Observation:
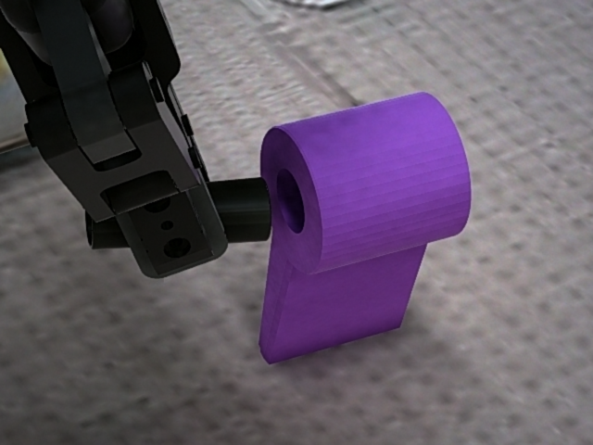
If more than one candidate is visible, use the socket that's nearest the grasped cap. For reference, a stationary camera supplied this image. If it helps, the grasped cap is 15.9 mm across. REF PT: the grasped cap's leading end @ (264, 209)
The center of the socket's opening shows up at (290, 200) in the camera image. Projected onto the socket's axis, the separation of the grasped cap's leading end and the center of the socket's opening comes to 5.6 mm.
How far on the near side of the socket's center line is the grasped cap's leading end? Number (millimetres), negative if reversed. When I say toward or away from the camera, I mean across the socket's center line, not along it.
-4.1
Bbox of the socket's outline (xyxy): [276, 168, 304, 233]
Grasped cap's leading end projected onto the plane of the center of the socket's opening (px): (285, 203)
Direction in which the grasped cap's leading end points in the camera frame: [0.97, -0.08, 0.23]

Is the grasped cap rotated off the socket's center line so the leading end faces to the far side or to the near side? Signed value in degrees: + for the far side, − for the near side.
-7

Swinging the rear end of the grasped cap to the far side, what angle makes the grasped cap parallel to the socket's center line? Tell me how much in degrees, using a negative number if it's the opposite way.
-7
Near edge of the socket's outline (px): (301, 197)

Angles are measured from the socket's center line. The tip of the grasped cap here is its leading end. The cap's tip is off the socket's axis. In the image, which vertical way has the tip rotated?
Down
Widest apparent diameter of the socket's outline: 67 px
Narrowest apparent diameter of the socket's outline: 23 px
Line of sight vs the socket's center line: 70°
